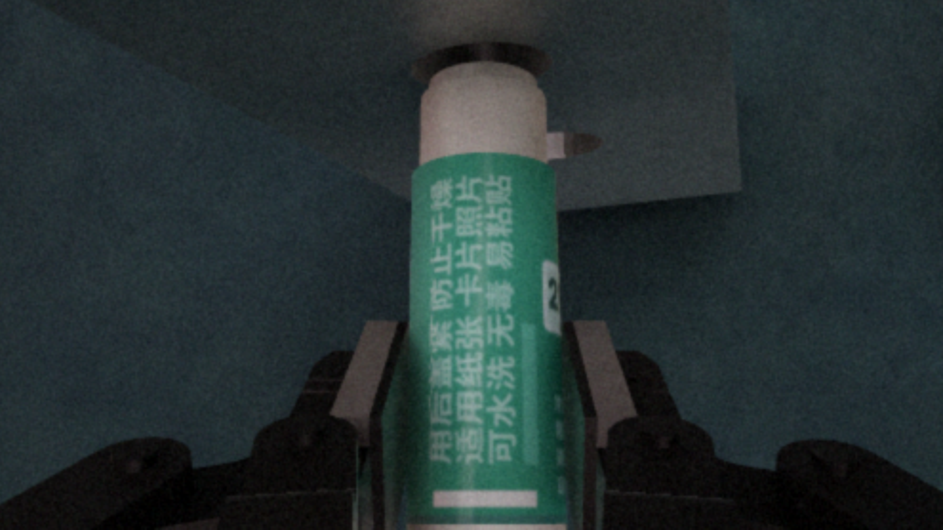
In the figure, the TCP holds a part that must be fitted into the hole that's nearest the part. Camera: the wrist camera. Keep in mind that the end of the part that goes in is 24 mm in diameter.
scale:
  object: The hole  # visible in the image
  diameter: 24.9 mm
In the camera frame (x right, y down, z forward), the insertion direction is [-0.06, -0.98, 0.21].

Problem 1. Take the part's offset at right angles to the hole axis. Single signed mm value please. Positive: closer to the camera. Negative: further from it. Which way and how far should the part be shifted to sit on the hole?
-2.4
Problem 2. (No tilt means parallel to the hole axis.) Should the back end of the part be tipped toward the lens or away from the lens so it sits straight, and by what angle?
Away from the lens, 6°
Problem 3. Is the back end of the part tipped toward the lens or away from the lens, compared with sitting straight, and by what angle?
Toward the lens, 6°
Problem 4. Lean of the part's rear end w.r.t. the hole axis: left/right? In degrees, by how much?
3 degrees left
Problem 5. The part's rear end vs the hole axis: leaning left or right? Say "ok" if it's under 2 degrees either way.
left
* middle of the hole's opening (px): [481, 67]
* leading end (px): [483, 84]
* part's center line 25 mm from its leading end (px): [484, 223]
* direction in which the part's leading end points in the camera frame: [0.00, -0.95, 0.32]
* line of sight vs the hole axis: 71 degrees
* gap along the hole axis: 3.9 mm
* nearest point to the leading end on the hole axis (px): [482, 88]
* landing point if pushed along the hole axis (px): [481, 63]
